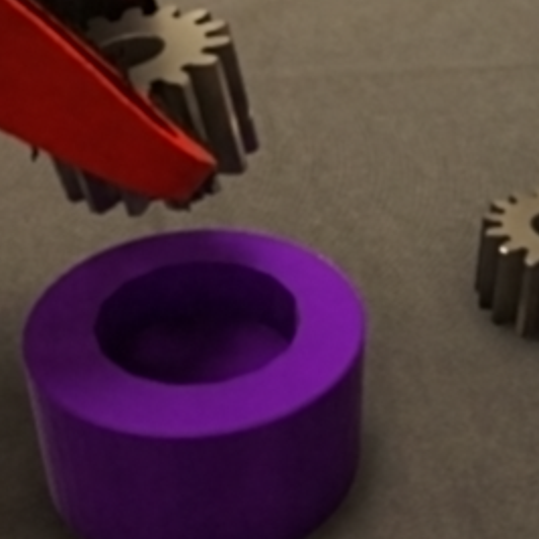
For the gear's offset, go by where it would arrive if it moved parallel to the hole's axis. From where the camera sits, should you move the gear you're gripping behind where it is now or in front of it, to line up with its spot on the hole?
In front

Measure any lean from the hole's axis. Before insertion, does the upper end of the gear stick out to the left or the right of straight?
left

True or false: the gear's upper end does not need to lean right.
false

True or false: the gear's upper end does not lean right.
true

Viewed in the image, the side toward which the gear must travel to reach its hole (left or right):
Right

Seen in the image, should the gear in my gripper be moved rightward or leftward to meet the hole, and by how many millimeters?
Rightward, 5 mm

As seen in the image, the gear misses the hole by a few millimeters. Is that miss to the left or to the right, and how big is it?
To the left, 5 mm
